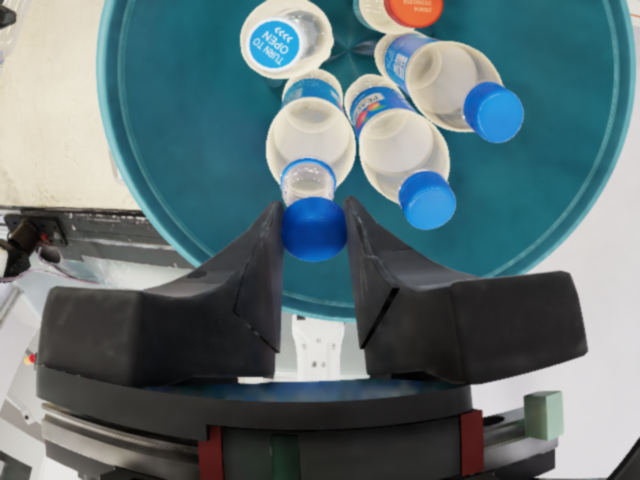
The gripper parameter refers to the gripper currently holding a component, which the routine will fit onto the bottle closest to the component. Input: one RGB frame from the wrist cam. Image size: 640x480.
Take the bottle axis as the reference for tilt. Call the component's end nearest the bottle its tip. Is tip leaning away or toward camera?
toward

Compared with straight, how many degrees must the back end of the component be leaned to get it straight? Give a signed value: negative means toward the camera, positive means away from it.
-4°

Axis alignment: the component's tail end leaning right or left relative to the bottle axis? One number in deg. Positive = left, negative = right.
-2

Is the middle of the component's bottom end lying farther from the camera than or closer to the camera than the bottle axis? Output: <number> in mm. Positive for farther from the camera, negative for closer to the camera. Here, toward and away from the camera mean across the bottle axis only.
2.4

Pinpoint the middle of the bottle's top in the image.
(307, 197)

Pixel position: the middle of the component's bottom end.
(314, 222)

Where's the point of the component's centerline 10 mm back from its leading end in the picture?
(314, 237)

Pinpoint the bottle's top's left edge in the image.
(283, 196)

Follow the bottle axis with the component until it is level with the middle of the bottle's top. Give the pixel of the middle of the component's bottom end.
(314, 201)
